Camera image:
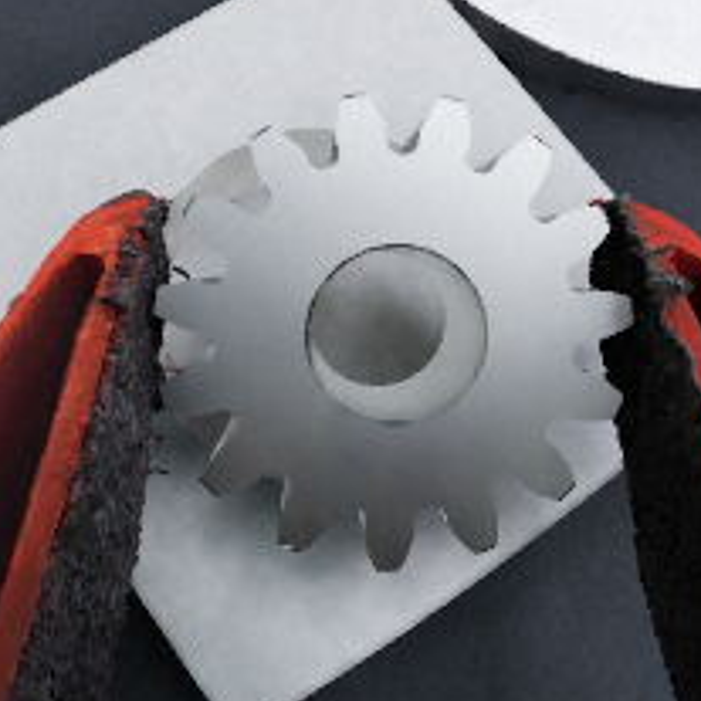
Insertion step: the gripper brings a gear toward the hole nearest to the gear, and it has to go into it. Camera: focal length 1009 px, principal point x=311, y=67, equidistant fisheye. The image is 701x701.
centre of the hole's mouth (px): x=324, y=297
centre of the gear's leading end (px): x=377, y=318
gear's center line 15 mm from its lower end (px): x=388, y=327
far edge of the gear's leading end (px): x=407, y=129
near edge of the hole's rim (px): x=294, y=485
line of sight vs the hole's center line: 16.7°
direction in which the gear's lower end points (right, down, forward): [0.00, 0.19, 0.98]
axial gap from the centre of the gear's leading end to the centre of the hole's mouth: 7.4 mm
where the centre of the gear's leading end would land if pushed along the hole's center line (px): x=373, y=335
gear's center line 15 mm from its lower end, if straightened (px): x=387, y=277
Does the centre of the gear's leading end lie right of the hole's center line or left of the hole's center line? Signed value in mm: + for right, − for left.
6.3
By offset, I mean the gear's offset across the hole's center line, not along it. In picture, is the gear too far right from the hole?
Yes
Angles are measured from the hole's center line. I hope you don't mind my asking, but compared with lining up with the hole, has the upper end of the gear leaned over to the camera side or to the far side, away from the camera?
Camera side
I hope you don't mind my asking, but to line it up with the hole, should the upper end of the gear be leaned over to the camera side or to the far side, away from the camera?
Far side
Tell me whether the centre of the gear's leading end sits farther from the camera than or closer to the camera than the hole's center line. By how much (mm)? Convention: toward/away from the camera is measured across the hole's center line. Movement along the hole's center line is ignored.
3.7 mm closer
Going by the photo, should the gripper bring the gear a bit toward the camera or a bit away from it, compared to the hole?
A bit away from the camera, 3.7 mm.
